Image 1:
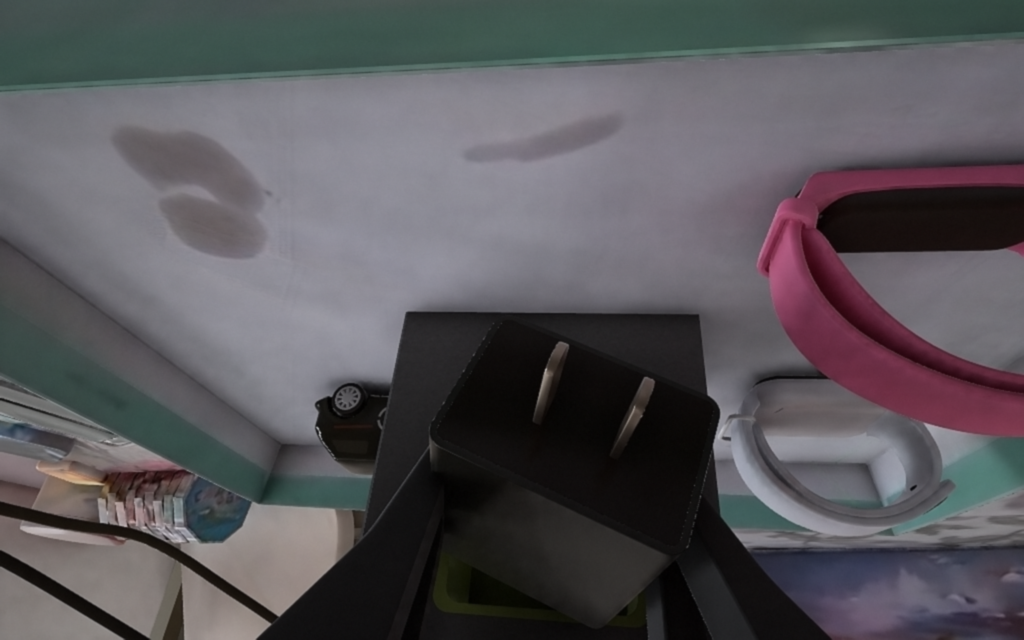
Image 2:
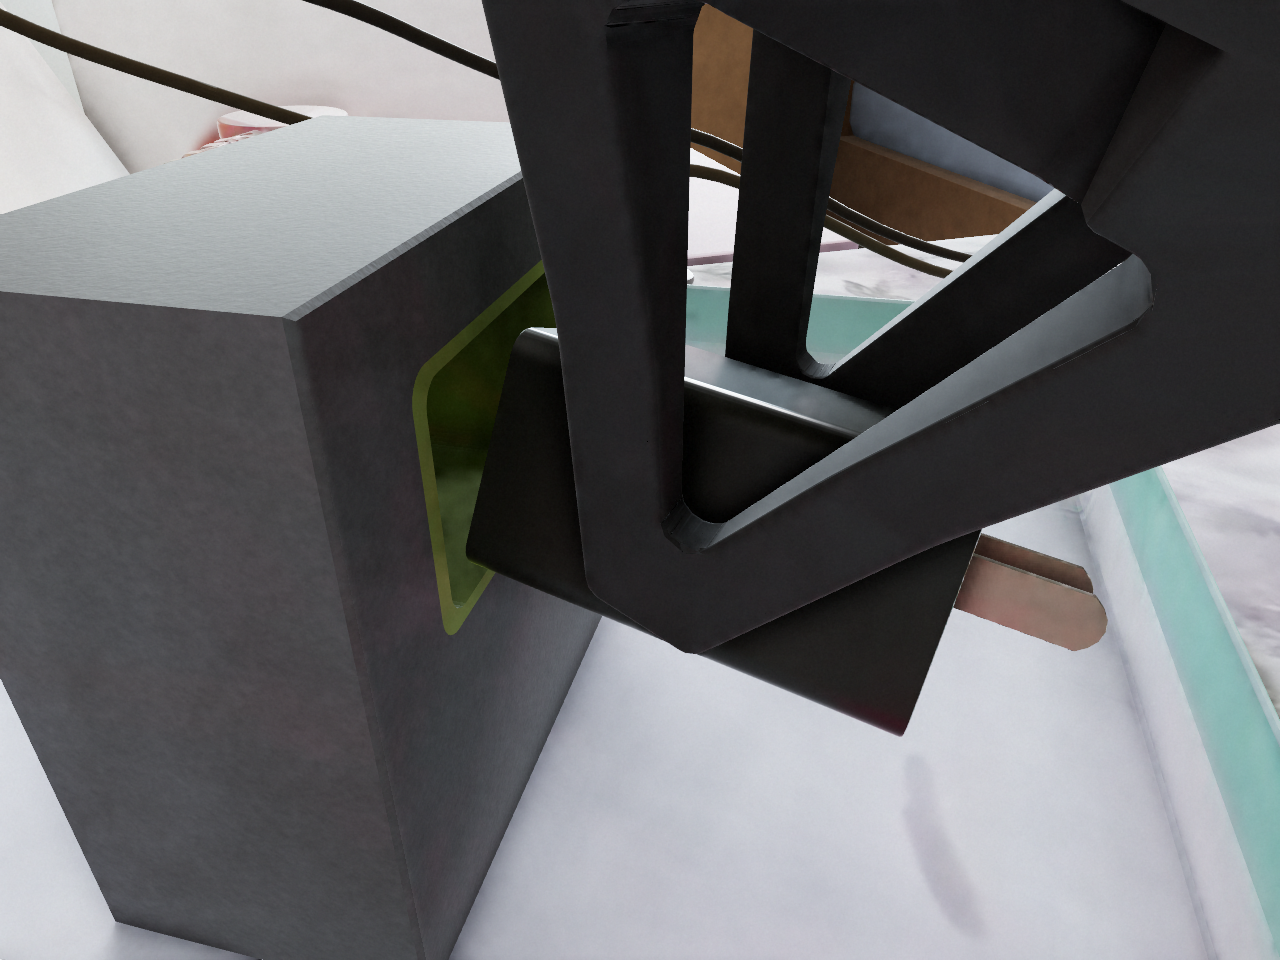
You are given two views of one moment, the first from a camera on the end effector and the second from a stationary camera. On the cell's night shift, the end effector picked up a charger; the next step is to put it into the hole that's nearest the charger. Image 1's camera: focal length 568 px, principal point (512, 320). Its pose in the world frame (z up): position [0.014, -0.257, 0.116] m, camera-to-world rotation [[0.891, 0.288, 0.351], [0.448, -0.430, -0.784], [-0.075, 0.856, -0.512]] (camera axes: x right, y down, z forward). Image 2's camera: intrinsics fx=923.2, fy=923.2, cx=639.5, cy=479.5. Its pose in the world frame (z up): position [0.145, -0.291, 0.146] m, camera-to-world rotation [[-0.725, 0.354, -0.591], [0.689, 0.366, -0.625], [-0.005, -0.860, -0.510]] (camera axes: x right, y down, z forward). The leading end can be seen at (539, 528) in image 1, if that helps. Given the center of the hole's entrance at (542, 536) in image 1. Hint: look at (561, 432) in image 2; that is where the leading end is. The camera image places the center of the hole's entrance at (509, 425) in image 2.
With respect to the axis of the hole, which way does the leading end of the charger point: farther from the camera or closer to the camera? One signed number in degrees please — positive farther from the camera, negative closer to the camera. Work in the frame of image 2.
5
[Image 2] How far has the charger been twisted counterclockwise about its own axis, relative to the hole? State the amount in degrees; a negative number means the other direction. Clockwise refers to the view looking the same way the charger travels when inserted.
-20
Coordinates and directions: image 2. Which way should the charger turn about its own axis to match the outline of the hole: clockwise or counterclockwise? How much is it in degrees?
counterclockwise, 20 deg
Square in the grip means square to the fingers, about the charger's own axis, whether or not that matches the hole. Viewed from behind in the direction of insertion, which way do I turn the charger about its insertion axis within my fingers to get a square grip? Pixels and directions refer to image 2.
Anticlockwise
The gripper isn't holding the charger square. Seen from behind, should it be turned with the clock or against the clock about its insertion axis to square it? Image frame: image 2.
It should be turned against the clock.
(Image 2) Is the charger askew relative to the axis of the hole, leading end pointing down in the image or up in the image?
up
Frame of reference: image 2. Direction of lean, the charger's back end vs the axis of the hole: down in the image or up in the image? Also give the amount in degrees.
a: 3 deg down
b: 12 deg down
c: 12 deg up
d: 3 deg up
b
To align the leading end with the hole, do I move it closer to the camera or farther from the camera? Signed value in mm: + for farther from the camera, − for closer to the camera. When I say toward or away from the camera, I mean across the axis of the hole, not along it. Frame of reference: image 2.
-0.5
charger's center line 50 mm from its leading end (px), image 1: (578, 423)
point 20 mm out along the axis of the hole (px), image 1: (537, 517)
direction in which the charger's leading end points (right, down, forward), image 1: [-0.09, 0.62, 0.78]
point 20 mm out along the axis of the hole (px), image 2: (656, 442)
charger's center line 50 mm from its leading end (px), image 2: (939, 565)
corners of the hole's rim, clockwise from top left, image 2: (423, 385), (555, 262), (565, 451), (454, 619)
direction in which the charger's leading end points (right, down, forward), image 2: [-0.90, -0.32, 0.28]
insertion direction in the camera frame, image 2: [-0.97, -0.12, 0.21]
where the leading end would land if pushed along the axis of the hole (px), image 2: (510, 426)
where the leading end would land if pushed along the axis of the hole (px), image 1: (540, 534)
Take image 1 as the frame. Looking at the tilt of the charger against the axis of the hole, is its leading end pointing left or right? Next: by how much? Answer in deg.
left, 11 deg
